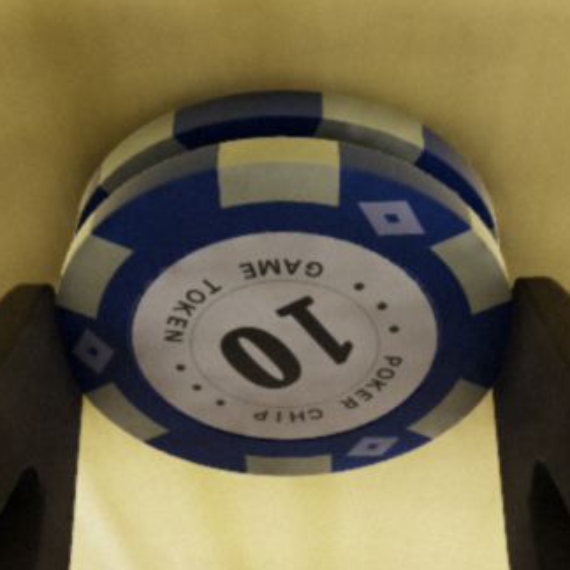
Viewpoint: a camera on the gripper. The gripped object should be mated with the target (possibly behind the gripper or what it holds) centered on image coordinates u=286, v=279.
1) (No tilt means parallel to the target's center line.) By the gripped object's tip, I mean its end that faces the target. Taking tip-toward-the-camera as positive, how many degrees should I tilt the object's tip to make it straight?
8 degrees

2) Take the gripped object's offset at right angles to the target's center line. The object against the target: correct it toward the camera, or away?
away
